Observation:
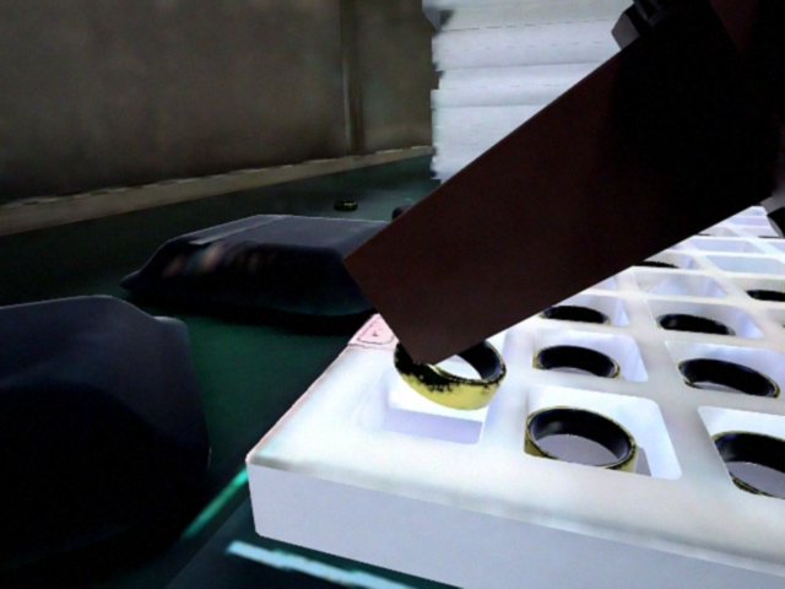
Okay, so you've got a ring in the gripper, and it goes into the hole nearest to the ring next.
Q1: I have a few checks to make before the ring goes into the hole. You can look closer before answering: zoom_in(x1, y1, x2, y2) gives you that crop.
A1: zoom_in(300, 250, 580, 530)
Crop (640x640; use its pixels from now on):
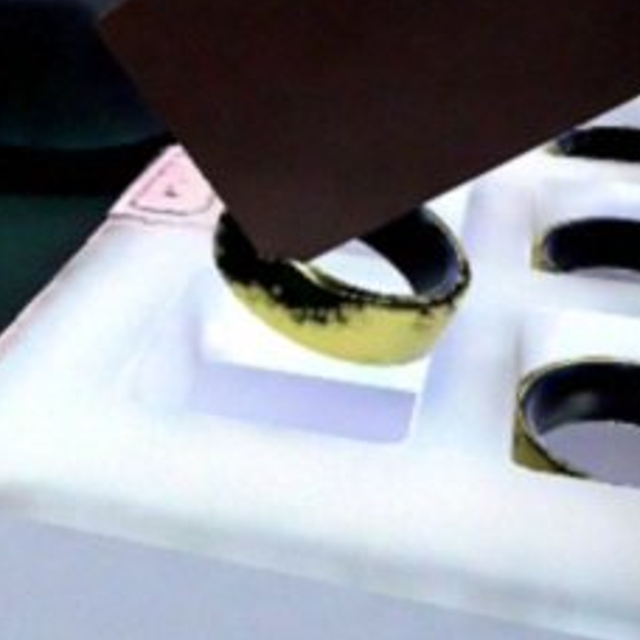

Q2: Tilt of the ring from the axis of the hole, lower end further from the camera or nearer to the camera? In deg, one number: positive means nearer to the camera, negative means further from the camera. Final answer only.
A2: -6

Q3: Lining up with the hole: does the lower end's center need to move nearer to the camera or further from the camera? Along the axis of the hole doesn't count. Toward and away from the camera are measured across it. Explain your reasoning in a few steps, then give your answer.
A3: Lower end at (326, 282), hole at (288, 341)
Gap along the axis ≈ 8.2 mm
Pushed straight in, it lands at (325, 357)
Its miss has a component of 15.5 px nearer to the camera
Scale that way ≈ 5.47 px/mm
Offset = 15.5 / 5.47 = 2.8 mm
=> further

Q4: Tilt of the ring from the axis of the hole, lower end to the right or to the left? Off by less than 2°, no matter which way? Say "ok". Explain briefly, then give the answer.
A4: Lower end at (326, 282)
10 mm back along its center line: (367, 198)
If it were straight, that would be at (327, 186)
The difference has a component of 39.2 px to the right
At about 11.01 px/mm, that's 39.2 / 11.01 = 3.6 mm
Its top leans asin(3.6 / 10) = 21° that way, so its lower end points to the left
=> left

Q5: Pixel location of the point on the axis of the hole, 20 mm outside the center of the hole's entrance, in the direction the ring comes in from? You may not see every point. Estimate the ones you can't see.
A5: (288, 155)
